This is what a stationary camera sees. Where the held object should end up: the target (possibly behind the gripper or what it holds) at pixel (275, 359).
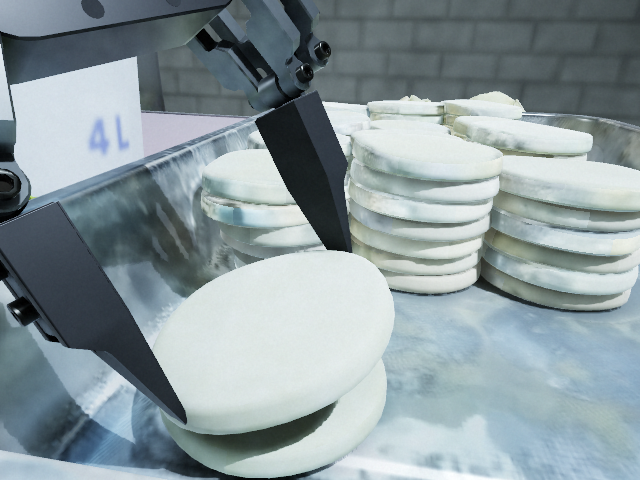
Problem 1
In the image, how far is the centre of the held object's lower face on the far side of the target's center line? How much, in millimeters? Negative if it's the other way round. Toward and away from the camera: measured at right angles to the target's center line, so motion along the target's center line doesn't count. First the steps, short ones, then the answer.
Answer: Leading end at x=276, y=333, target at x=275, y=359
Gap along the axis ≈ 14.8 mm
Pushed straight on, it lands at x=276, y=370
Its miss has a component of 10.9 px nearer to the camera
Scale that way ≈ 2.01 px/mm
Offset = 10.9 / 2.01 = 5.4 mm
So: -5.4

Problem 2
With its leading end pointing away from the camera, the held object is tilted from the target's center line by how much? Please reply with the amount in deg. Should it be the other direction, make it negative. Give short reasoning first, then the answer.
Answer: Leading end at x=276, y=333
10 mm back along its center line: x=266, y=307
If it were straight, that would be at x=275, y=305
The difference has a component of 0.5 px nearer to the camera
At about 1.79 px/mm, that's 0.5 / 1.79 = 0.3 mm
Its upper end leans asin(0.3 / 10) = 2° that way, so its leading end points further from the camera
So: 2

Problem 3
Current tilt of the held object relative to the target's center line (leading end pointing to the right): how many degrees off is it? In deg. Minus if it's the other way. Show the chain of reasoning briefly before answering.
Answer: Leading end at x=276, y=333
10 mm back along its center line: x=266, y=307
If it were straight, that would be at x=275, y=305
The difference has a component of 9.1 px to the left
At about 3.32 px/mm, that's 9.1 / 3.32 = 2.7 mm
Its upper end leans asin(2.7 / 10) = 16° that way, so its leading end points to the right
So: 16
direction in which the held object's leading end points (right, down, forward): [0.24, 0.87, 0.44]
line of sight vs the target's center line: 51°
